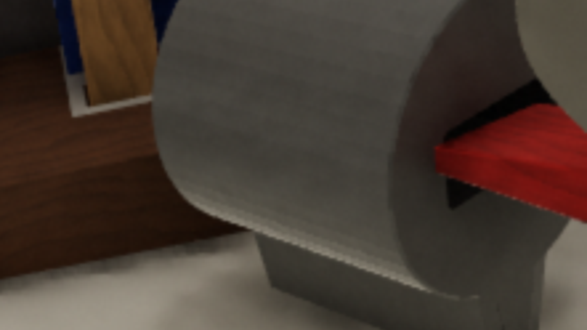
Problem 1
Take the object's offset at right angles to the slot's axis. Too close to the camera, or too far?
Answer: Too close.
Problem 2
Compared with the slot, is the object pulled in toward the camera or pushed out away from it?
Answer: Pulled in
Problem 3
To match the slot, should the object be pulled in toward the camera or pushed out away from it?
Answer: Pushed out
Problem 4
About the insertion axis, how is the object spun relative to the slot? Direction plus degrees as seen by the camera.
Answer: CW 8°
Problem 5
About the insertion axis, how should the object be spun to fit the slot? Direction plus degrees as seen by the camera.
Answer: CCW 8°
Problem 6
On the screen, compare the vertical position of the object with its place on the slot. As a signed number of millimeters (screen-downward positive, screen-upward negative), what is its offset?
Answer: +1 mm
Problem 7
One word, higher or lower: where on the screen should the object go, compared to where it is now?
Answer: higher
